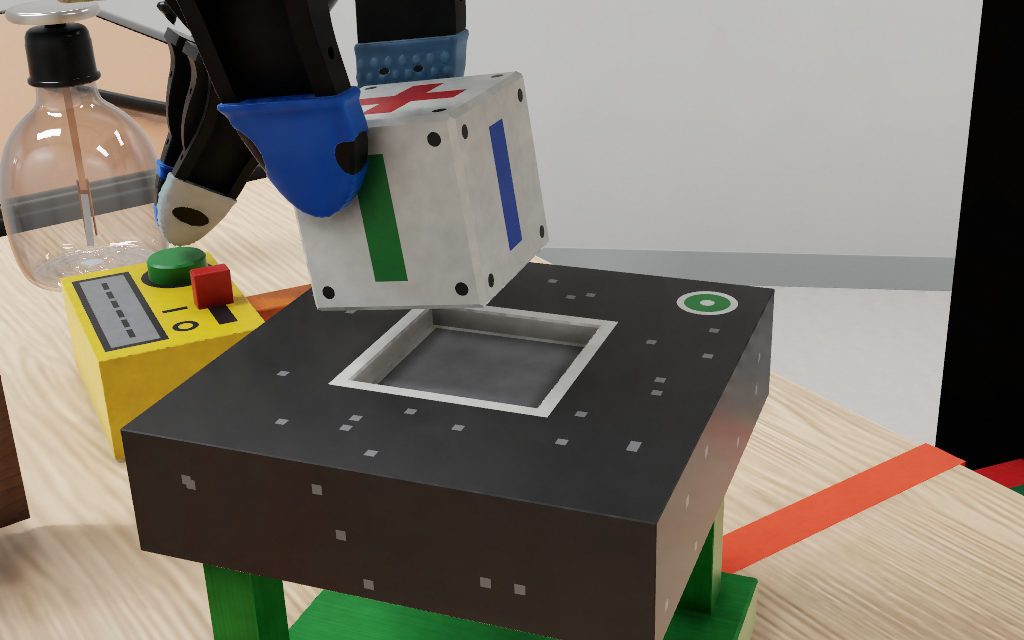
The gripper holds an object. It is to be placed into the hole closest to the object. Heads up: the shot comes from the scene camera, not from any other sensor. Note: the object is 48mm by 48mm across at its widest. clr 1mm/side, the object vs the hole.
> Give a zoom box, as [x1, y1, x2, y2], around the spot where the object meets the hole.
[220, 20, 720, 520]
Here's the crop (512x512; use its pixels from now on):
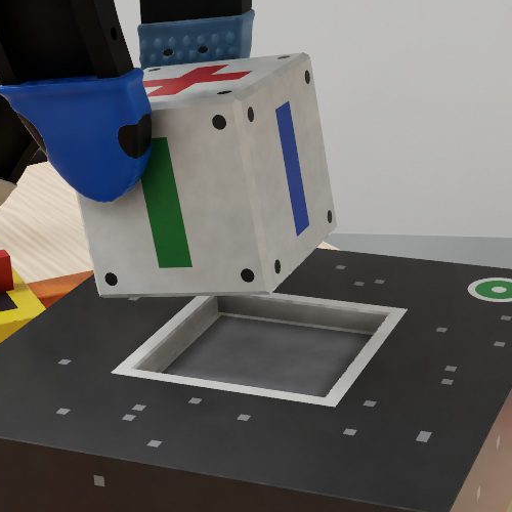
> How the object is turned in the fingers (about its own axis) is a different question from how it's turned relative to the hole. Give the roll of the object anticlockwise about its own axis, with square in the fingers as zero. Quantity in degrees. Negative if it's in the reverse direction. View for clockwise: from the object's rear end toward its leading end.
-1
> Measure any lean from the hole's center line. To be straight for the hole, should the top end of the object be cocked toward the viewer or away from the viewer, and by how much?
Toward the viewer, 4°
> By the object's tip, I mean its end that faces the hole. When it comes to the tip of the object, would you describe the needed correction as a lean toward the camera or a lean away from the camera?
Away
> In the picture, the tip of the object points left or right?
right
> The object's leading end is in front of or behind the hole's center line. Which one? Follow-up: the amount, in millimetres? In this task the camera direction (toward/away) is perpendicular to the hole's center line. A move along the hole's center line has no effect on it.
Behind, 11.7 mm
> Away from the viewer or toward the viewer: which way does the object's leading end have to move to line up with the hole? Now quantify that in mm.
Toward, 11.7 mm
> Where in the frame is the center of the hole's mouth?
[265, 339]
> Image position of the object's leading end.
[222, 263]
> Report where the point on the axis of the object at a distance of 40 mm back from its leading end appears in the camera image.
[193, 112]
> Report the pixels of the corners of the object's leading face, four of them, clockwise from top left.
[96, 300], [179, 236], [339, 229], [272, 296]
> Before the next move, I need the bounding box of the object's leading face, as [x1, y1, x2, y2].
[96, 229, 339, 300]
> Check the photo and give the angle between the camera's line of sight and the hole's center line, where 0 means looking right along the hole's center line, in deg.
65 degrees
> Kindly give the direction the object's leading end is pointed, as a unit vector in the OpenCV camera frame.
[0.16, 0.93, 0.34]
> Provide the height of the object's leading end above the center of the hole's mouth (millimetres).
16.7 mm
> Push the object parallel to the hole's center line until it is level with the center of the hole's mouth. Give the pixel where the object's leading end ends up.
[225, 323]
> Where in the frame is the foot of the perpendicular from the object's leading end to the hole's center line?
[263, 279]
